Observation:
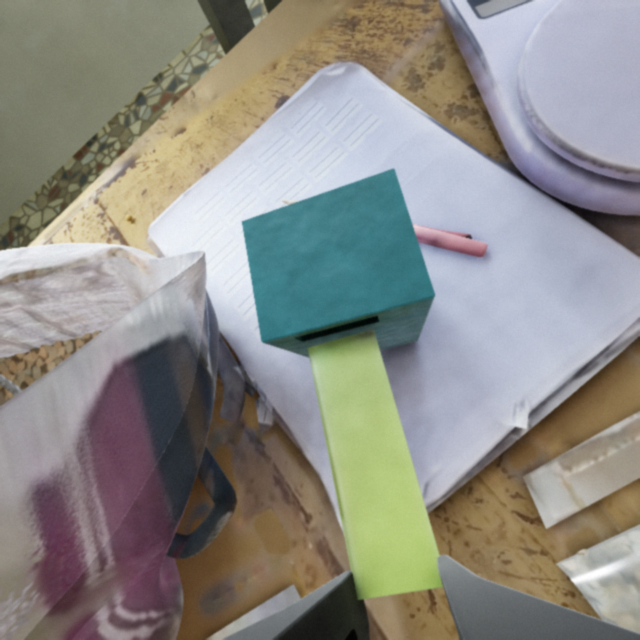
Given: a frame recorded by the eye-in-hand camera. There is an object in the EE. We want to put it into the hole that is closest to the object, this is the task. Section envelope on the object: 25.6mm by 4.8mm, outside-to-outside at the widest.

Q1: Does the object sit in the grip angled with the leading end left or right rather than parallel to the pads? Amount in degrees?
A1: 0.5 degrees right
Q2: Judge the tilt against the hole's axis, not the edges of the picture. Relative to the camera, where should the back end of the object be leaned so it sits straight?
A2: Away from the camera
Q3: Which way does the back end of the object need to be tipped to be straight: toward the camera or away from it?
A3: The back end needs to be tipped away from the camera.
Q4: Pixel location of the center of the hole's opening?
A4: (337,329)
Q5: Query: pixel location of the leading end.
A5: (341,340)
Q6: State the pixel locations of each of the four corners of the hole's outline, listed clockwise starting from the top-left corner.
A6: (293,337), (377,315), (379,321), (302,341)
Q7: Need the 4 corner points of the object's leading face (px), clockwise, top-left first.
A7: (307,347), (373,329), (374,333), (310,351)
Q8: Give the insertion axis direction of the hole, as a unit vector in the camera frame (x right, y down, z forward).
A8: [-0.21, -0.94, 0.25]
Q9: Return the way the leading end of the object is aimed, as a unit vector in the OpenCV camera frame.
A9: [-0.20, -0.90, 0.40]
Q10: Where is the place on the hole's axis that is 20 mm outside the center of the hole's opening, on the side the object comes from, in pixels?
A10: (349,382)
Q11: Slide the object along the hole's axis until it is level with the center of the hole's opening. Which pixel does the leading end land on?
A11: (338,330)
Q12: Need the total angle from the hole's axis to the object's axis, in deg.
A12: 8.7
